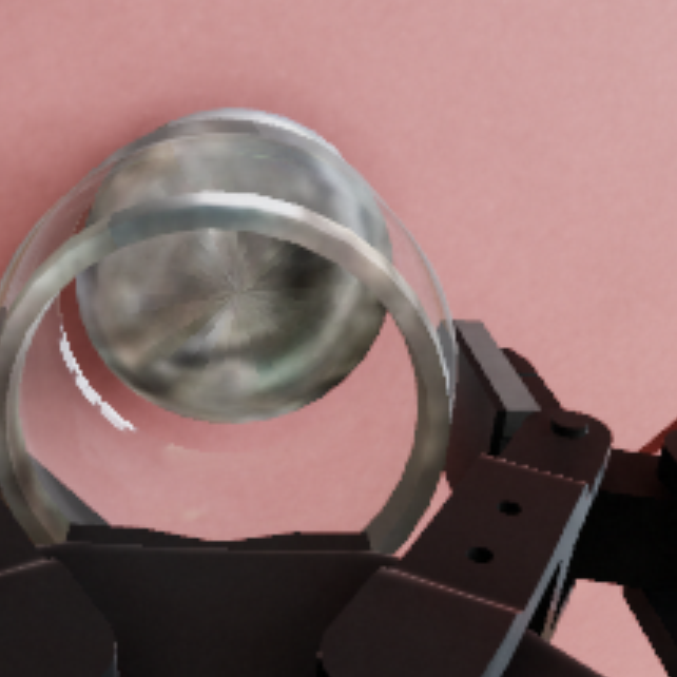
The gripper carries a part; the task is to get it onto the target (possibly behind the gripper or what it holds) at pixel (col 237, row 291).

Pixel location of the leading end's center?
(224, 303)
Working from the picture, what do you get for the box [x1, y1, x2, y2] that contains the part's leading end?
[53, 128, 398, 459]
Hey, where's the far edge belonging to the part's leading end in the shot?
(248, 458)
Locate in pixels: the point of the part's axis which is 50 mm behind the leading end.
(218, 401)
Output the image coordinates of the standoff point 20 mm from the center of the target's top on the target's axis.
(243, 328)
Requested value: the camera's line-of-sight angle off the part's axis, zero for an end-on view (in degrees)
17°
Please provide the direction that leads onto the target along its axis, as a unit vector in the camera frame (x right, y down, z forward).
[-0.07, -0.32, 0.94]
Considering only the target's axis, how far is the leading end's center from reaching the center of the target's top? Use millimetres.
6.5 mm
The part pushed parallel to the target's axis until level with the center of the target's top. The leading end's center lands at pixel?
(223, 292)
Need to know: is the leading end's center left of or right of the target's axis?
Left
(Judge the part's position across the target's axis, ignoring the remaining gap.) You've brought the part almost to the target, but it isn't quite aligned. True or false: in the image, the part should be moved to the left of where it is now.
False
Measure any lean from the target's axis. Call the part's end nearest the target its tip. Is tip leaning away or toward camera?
away
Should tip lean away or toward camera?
toward
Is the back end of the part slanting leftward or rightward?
It slants leftward.
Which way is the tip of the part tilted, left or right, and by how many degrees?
Right, 3 degrees
